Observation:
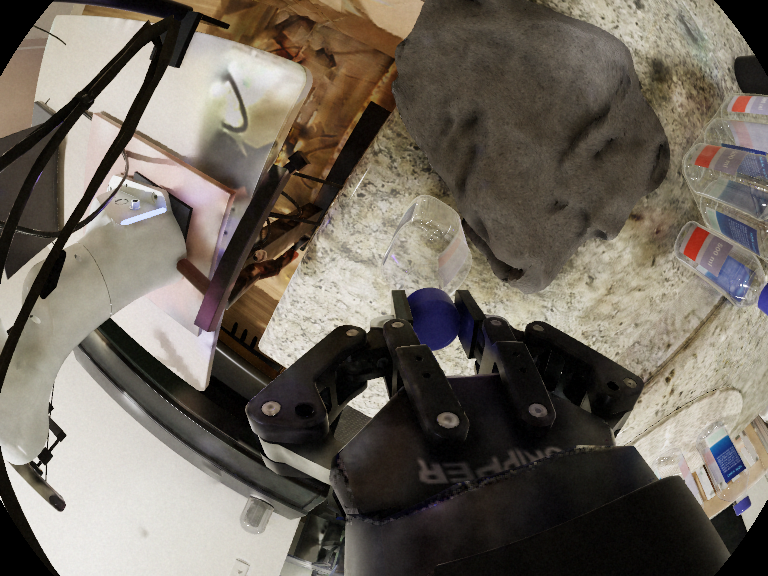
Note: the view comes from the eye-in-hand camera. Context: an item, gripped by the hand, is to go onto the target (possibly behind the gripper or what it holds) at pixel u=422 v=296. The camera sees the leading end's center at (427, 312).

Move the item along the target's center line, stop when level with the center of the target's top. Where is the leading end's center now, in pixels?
(428, 300)

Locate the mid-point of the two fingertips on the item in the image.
(428, 305)

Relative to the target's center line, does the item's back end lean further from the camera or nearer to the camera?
nearer

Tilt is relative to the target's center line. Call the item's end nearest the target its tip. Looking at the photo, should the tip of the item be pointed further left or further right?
It should be pointed further right.

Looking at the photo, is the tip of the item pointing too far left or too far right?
It's pointing too far left.

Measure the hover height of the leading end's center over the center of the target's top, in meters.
0.014

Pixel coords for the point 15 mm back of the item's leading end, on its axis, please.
(432, 325)

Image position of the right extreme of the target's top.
(443, 298)

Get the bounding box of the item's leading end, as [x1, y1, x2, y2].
[400, 287, 453, 335]

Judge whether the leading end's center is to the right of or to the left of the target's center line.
right

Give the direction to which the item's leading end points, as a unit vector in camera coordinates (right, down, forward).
[-0.05, -0.38, 0.92]

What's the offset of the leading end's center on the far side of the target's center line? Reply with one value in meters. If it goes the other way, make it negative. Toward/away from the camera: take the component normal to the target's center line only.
0.003

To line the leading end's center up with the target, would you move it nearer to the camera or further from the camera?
nearer

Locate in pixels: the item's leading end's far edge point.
(425, 335)
